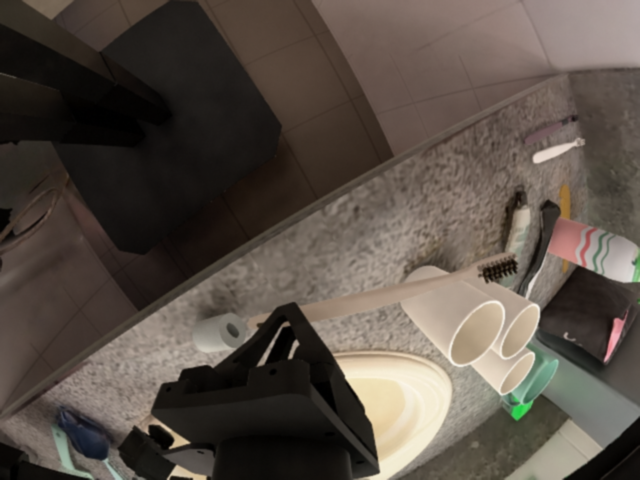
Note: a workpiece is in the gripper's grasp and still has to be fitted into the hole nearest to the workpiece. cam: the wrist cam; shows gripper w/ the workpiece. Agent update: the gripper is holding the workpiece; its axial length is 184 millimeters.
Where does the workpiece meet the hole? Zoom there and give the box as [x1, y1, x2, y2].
[190, 290, 290, 390]
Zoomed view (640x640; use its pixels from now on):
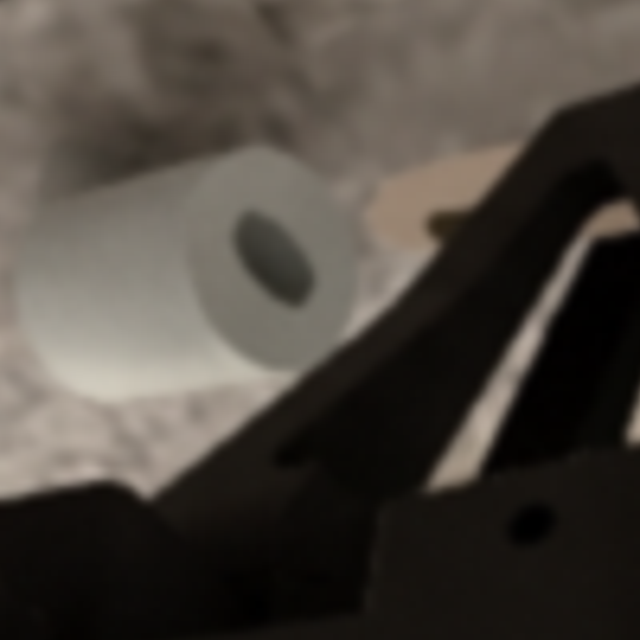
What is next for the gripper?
Swing the workpiece's back end 4° up in the image and 10° closer to the camera, pivoting on its leading end. Shift the workpiece 1.6 mm down in the image. Then slide it straight in.
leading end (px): [377, 220]
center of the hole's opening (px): [274, 259]
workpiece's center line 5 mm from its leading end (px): [414, 214]
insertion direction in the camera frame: [-0.84, 0.35, 0.42]
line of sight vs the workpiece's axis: 56°
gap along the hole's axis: 19.1 mm
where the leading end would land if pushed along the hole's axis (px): [268, 247]
